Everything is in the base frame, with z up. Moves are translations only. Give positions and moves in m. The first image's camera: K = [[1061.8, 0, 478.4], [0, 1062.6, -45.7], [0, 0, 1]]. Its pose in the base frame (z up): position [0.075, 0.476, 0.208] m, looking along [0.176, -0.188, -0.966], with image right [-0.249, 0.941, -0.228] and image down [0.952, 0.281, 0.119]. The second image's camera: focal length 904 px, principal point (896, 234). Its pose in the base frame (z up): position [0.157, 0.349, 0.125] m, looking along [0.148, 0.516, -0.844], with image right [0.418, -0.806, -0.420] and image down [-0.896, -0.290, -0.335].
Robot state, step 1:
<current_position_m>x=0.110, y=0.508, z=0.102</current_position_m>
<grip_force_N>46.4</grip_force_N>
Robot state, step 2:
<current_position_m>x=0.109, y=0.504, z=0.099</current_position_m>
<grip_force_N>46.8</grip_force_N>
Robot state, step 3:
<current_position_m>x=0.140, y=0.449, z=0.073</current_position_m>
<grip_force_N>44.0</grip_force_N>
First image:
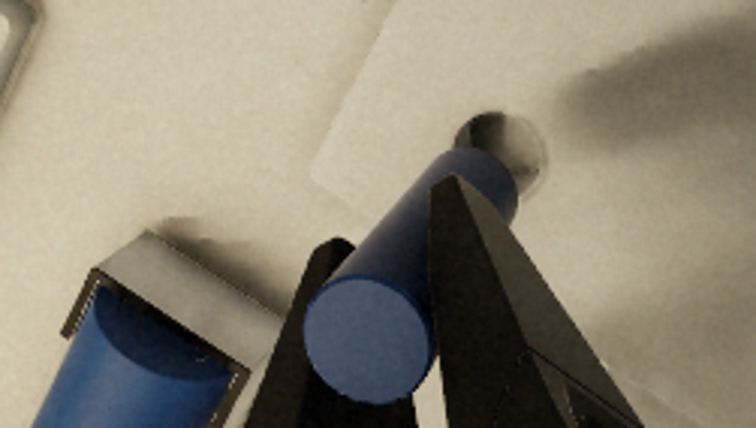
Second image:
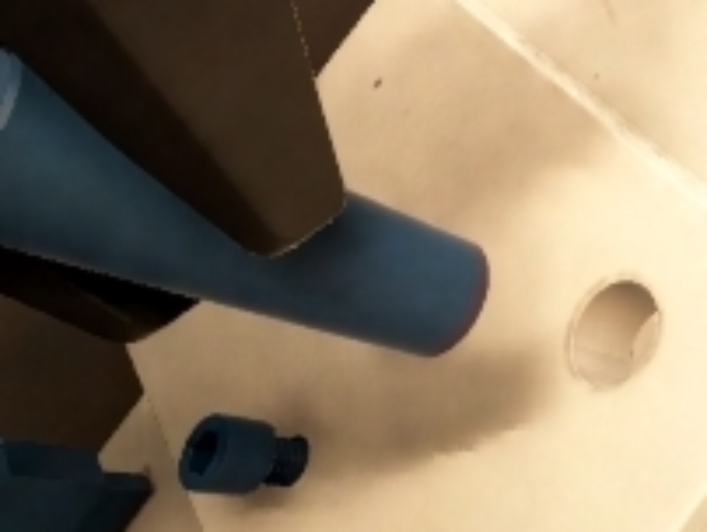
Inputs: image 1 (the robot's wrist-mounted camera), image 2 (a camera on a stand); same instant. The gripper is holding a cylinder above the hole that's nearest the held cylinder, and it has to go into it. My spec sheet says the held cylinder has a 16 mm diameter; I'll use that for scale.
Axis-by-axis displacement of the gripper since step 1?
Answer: x=0.030, y=-0.059, z=-0.029
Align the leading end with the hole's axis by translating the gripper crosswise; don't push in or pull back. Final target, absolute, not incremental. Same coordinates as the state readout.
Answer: x=0.143, y=0.448, z=0.073
